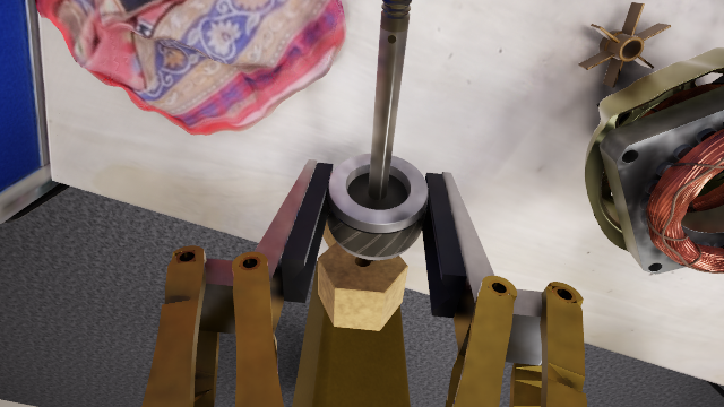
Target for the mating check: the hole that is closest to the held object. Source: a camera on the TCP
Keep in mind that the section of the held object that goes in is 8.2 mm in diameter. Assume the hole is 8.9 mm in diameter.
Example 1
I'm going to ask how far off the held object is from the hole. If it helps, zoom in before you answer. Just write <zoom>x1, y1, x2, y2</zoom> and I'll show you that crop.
<zoom>320, 170, 440, 290</zoom>
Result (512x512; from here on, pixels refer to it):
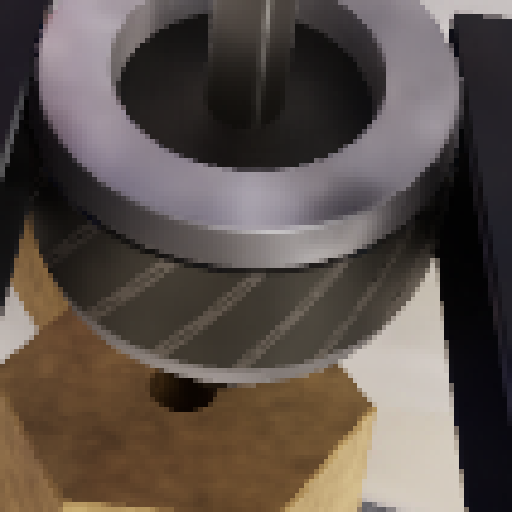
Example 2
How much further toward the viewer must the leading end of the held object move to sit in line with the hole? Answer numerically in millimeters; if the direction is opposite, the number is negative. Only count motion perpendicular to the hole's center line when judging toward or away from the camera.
0.6
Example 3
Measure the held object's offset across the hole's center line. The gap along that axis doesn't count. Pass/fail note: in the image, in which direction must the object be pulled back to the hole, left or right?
Left
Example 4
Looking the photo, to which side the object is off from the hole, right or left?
Right
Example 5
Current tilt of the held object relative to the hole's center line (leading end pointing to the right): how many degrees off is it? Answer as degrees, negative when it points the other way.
0
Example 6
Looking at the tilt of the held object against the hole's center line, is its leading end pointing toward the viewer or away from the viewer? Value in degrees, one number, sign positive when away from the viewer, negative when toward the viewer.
15
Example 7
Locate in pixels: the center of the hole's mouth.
(182, 387)
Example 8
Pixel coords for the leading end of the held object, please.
(217, 365)
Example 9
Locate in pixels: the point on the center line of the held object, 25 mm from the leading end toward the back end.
(229, 244)
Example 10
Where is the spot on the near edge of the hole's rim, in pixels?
(179, 411)
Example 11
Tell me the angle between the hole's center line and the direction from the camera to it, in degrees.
47°
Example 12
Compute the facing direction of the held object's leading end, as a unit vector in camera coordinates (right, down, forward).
[-0.04, 0.66, 0.75]
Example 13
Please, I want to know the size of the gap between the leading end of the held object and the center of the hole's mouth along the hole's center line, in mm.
3.8 mm
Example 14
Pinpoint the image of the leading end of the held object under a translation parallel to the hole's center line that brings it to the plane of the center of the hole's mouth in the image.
(215, 387)
